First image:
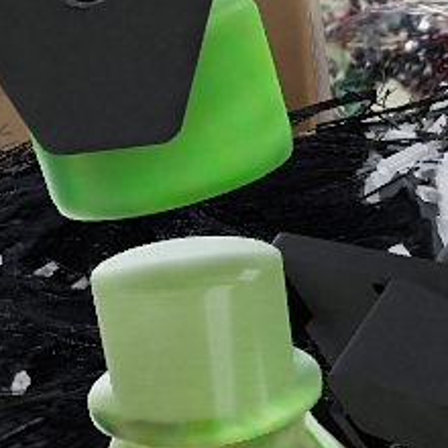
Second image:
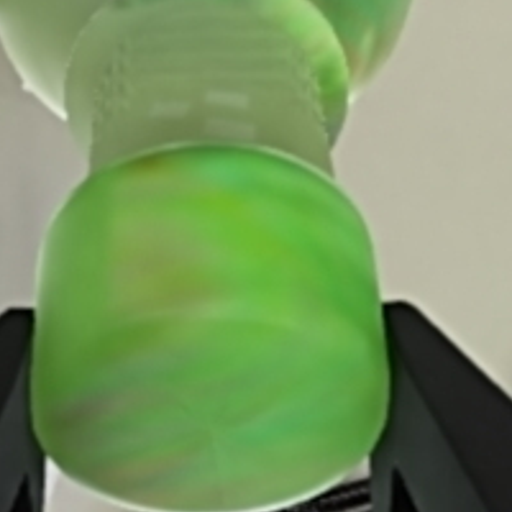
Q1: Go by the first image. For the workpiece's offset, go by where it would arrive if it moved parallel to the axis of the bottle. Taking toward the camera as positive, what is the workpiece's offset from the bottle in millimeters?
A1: -1 mm

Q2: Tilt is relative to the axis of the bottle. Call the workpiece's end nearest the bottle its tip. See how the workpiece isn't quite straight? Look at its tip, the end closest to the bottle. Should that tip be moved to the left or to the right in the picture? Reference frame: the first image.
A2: Left

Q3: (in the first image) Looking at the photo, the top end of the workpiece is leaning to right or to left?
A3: left

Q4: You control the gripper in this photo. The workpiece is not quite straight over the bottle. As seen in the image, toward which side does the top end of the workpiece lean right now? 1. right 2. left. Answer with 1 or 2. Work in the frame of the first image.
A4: 2
